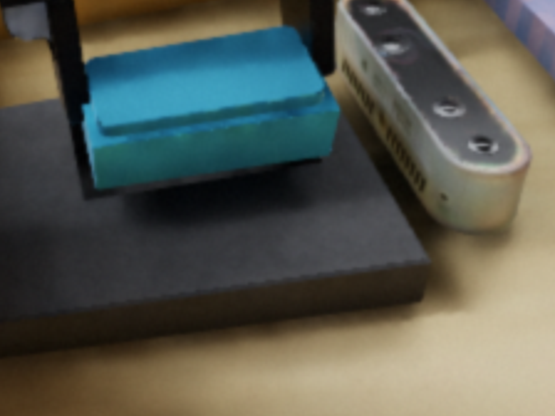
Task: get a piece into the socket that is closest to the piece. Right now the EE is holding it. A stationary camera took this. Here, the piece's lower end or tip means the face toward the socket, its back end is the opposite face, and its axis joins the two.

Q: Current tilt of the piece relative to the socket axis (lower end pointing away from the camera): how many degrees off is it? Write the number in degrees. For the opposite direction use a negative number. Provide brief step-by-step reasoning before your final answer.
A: Lower end at (196, 130)
20 mm back along its center line: (198, 83)
If it were straight, that would be at (194, 78)
The difference has a component of 4.7 px closer to the camera
At about 2.4 px/mm, that's 4.7 / 2.4 = 2.0 mm
Its back end leans asin(2.0 / 20) = 6° that way, so its lower end points farther from the camera
Final answer: 6
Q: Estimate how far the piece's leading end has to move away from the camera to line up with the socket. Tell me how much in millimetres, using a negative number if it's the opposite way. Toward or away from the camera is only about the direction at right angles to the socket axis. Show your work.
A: Lower end at (196, 130), socket at (185, 138)
Gap along the axis ≈ 11.7 mm
Pushed straight in, it lands at (197, 157)
Its miss has a component of 19.5 px closer to the camera
Scale that way ≈ 2.36 px/mm
Offset = 19.5 / 2.36 = 8.3 mm
Final answer: 8.3
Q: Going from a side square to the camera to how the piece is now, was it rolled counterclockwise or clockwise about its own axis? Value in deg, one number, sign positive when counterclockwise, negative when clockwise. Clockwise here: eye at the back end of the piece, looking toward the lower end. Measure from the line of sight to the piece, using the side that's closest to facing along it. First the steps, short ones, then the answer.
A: Across its lower end, its midline runs from (87, 146) to (309, 112)
Square to the camera, that would run from (86, 123) to (316, 136)
So it's rolled about 16° counterclockwise
Final answer: 16
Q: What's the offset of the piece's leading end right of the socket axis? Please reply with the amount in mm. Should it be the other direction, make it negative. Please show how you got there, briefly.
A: Lower end at (196, 130), socket at (185, 138)
Gap along the axis ≈ 11.7 mm
Pushed straight in, it lands at (197, 157)
Its miss has a component of 10.9 px right
Scale that way ≈ 3.42 px/mm
Offset = 10.9 / 3.42 = 3.2 mm
Final answer: 3.2
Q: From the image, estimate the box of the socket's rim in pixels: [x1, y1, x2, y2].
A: [68, 80, 323, 200]
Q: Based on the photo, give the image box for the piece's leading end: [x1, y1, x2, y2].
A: [78, 73, 330, 190]
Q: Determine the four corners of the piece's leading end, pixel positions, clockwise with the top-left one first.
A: (78, 107), (290, 73), (330, 155), (96, 190)
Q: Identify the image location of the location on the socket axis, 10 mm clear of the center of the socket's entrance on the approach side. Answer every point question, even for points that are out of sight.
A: (184, 115)
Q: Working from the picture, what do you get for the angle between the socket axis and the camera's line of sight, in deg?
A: 45
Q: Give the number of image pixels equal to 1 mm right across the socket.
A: 3.4
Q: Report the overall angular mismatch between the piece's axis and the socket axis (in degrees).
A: 6
